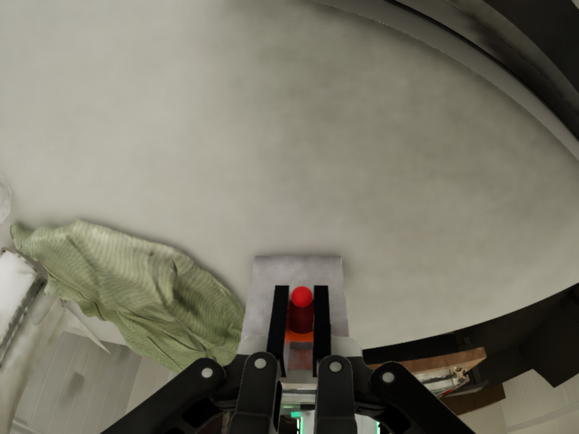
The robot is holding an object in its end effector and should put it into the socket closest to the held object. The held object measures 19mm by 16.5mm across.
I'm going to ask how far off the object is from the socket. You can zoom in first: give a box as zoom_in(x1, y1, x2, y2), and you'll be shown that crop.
zoom_in(230, 260, 350, 380)
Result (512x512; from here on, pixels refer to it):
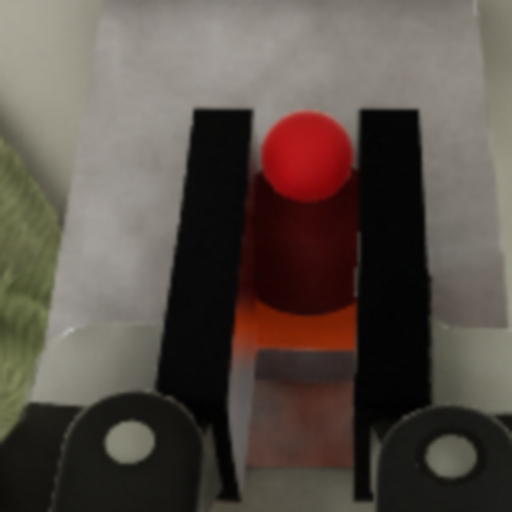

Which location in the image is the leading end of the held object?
[309, 307]

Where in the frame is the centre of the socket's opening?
[312, 322]

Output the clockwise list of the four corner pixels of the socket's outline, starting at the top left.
[239, 264], [386, 264], [389, 381], [232, 380]

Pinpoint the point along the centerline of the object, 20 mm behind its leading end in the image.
[308, 194]

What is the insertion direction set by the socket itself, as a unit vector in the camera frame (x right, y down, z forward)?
[0.05, 0.77, 0.63]

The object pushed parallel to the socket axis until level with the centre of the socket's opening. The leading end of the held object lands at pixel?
[310, 341]

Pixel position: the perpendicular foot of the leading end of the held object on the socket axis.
[311, 287]

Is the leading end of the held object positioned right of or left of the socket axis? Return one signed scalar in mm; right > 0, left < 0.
-0.3

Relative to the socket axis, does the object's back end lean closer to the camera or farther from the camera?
farther

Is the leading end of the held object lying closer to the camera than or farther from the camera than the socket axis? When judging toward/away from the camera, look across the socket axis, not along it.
closer

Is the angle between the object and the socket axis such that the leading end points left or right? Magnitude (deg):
0.0°

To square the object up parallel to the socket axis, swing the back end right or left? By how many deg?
0.0°
